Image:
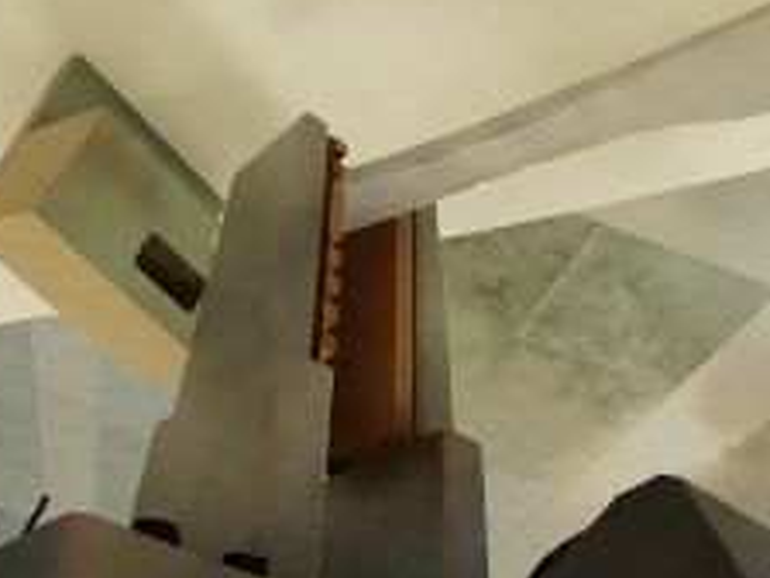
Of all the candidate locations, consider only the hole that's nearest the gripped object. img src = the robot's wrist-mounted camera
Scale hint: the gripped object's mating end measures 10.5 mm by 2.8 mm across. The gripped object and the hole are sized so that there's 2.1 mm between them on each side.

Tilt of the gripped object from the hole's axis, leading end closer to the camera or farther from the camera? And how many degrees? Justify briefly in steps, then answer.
Leading end at (221, 246)
50 mm back along its center line: (427, 172)
If it were straight, that would be at (475, 222)
The difference has a component of 36.7 px closer to the camera
At about 4.93 px/mm, that's 36.7 / 4.93 = 7.4 mm
Its back end leans asin(7.4 / 50) = 9° that way, so its leading end points farther from the camera
Answer: farther, 9 degrees
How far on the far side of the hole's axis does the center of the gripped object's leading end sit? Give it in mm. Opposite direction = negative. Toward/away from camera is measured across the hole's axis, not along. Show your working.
Leading end at (221, 246), hole at (171, 273)
Gap along the axis ≈ 9.1 mm
Pushed straight in, it lands at (187, 249)
Its miss has a component of 17.6 px farther from the camera
Scale that way ≈ 4.8 px/mm
Offset = 17.6 / 4.8 = 3.7 mm
Answer: 3.7
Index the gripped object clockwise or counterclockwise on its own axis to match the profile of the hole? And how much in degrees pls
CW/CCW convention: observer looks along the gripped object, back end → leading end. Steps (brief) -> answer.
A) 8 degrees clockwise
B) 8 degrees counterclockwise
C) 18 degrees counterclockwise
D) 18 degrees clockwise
Across its leading end, its midline runs from (219, 254) to (223, 238)
Matched to the hole, that would run from (217, 253) to (225, 240)
So it's rolled about 18° counterclockwise
Answer: D
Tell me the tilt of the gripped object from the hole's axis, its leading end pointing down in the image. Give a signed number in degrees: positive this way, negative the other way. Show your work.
Leading end at (221, 246)
50 mm back along its center line: (427, 172)
If it were straight, that would be at (475, 222)
The difference has a component of 51.6 px up in the image
At about 8.28 px/mm, that's 51.6 / 8.28 = 6.2 mm
Its back end leans asin(6.2 / 50) = 7° that way, so its leading end points down in the image
Answer: 7
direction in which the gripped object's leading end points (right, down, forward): [-0.49, 0.22, 0.84]
